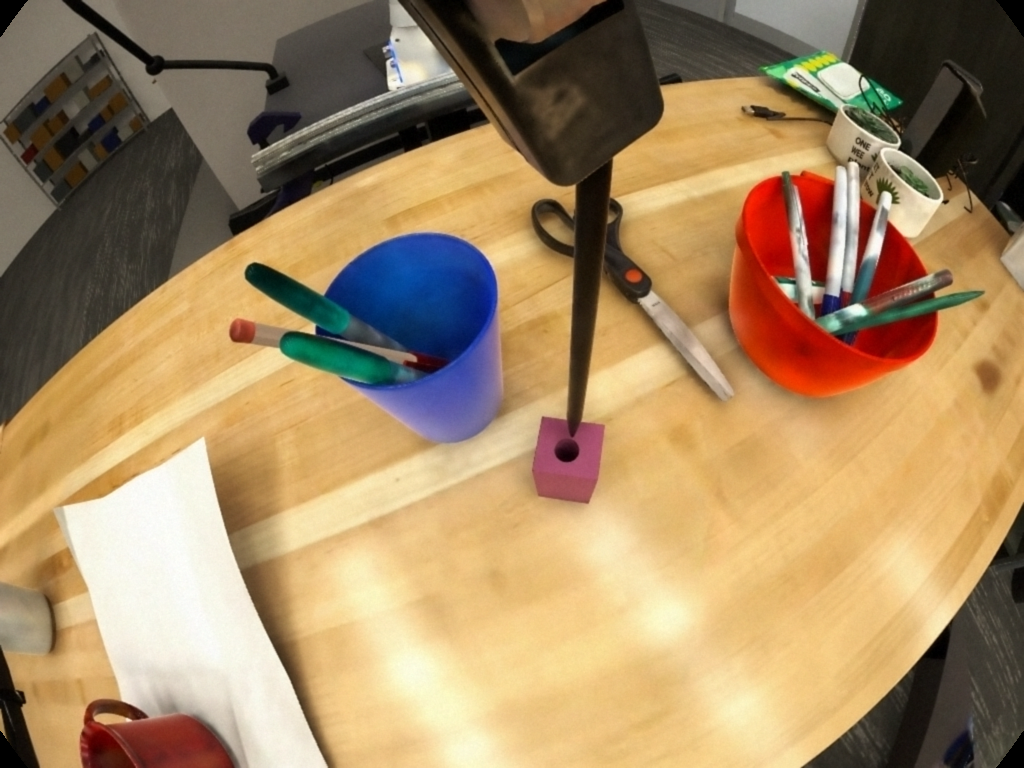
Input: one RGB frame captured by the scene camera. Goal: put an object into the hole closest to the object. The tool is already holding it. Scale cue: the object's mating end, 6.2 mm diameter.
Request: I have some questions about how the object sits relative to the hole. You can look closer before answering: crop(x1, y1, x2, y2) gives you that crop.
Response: crop(510, 390, 610, 490)
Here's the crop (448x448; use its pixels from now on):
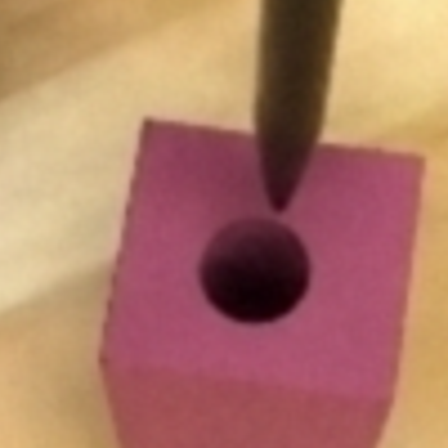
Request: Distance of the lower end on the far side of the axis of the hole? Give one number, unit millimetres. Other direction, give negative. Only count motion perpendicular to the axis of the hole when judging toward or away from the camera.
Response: 6.4
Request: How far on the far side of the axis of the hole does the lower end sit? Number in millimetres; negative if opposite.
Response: 6.4
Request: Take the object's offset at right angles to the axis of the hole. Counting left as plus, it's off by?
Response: -1.8 mm
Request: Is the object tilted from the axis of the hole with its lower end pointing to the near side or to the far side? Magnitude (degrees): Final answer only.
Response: 1° to the near side
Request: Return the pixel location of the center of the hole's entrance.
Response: (254, 270)
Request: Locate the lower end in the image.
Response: (278, 205)
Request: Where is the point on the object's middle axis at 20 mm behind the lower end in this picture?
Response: (288, 123)
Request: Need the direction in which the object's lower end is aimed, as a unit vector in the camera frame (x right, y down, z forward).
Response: [0.09, 0.45, 0.89]
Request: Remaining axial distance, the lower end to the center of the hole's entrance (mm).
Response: 0.5 mm
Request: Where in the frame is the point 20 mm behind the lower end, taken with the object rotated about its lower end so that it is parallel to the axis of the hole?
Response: (284, 128)
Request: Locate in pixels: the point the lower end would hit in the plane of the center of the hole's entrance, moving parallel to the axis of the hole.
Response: (278, 206)
